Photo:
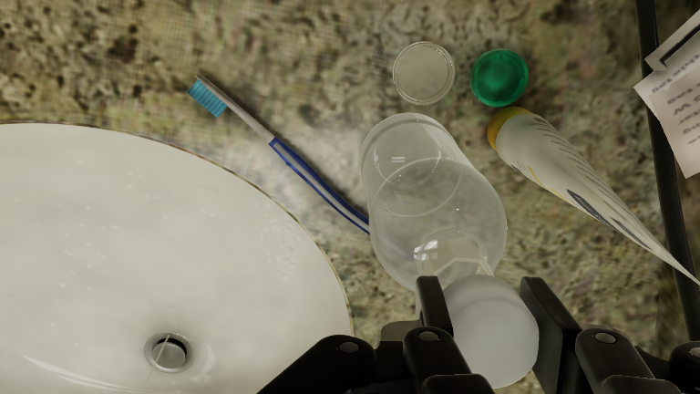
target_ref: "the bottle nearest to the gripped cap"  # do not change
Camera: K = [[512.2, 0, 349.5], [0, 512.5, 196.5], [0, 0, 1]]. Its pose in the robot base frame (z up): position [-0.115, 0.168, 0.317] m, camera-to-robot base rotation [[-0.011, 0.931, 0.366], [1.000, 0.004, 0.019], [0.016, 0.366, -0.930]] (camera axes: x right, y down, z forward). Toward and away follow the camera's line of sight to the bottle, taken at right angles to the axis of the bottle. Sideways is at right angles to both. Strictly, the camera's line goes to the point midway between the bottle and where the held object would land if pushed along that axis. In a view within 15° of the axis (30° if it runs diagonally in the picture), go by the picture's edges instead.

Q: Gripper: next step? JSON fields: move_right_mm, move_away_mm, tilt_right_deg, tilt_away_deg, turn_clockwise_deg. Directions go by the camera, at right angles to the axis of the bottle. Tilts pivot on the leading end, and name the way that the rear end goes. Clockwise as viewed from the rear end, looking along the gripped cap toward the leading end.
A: {"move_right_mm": -0.6, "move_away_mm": 1.8, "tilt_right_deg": -1, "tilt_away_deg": 11, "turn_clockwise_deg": 0}

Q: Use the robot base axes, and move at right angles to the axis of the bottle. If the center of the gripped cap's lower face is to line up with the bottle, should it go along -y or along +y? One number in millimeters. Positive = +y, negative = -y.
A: 0

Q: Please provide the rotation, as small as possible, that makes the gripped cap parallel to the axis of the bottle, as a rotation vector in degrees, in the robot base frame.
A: [-3, 11, 0]

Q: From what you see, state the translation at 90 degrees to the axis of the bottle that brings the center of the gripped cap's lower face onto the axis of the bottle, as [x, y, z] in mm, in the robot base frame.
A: [1.9, 0.2, 0.0]

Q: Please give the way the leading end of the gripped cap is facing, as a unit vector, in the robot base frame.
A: [0.19, 0.06, -0.98]
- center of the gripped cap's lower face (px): [477, 317]
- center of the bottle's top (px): [462, 285]
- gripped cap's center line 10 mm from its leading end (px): [484, 331]
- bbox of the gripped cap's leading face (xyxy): [431, 274, 524, 359]
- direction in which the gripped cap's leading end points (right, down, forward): [0.04, -0.18, 0.98]
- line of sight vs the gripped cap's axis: 26°
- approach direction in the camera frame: [-0.02, -0.37, 0.93]
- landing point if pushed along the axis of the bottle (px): [462, 281]
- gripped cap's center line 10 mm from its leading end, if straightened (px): [486, 337]
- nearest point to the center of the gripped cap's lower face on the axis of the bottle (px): [477, 322]
